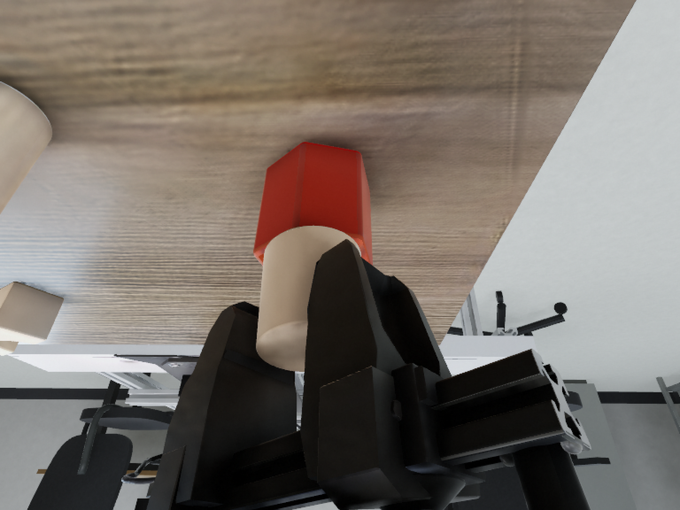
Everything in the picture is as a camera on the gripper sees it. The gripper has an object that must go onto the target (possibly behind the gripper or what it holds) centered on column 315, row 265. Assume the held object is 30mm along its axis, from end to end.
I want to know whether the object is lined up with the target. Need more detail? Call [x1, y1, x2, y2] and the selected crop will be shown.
[150, 120, 430, 400]
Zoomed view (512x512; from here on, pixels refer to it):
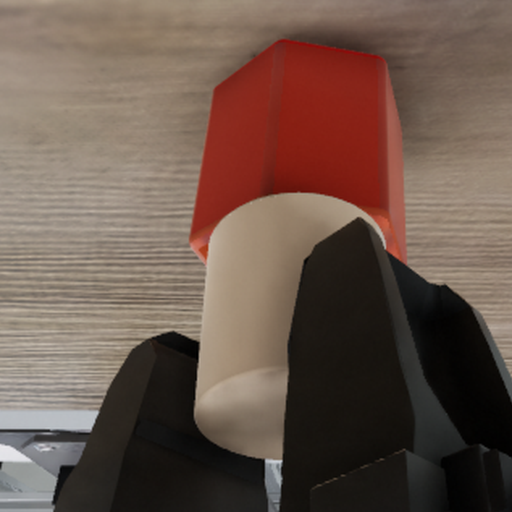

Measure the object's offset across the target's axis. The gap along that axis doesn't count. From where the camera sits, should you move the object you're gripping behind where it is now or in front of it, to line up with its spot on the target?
Behind

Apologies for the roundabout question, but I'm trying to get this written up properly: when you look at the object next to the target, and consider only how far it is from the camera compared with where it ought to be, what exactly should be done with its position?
Move it farther from the camera

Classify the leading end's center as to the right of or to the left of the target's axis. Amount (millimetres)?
Left, 1 mm

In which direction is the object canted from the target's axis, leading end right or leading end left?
Left

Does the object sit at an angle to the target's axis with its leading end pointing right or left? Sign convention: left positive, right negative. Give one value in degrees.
3.4

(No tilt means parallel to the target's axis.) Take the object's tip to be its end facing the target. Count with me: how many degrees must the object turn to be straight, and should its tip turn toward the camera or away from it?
6.8 degrees, toward the camera.

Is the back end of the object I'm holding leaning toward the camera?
Yes.

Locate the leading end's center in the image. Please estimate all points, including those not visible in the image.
(297, 251)

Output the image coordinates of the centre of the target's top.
(303, 265)

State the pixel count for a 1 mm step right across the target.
5.3

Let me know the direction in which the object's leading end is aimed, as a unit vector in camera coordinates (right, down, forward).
[-0.06, -0.78, 0.63]

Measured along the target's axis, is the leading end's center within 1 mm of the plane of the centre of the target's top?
No

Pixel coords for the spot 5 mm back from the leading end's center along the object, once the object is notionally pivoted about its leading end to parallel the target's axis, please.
(296, 278)

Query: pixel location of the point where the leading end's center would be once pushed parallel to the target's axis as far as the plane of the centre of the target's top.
(299, 218)
